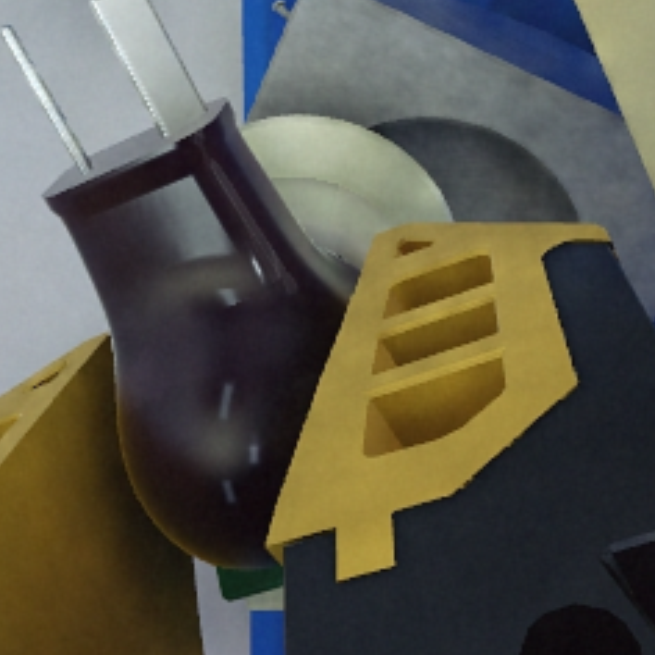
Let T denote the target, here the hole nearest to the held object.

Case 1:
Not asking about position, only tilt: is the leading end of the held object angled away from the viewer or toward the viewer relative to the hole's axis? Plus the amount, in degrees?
Toward, 1°

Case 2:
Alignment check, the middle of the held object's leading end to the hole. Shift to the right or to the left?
Right

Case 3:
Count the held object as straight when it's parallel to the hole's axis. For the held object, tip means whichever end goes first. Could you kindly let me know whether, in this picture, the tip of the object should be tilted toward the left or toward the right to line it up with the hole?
The tip should be tilted toward the right.

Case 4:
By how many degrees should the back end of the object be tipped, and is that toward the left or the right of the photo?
5°, toward the left.

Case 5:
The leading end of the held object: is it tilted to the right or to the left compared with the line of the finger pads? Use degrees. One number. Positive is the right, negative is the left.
0

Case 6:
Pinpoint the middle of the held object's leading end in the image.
(306, 258)

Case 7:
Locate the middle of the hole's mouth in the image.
(428, 265)

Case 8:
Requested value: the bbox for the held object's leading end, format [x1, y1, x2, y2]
[157, 113, 459, 386]

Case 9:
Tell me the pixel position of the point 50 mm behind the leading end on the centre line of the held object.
(254, 459)

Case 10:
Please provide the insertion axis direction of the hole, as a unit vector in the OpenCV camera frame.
[0.20, -0.33, 0.92]

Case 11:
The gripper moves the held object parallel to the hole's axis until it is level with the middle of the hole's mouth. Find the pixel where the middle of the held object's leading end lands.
(311, 247)
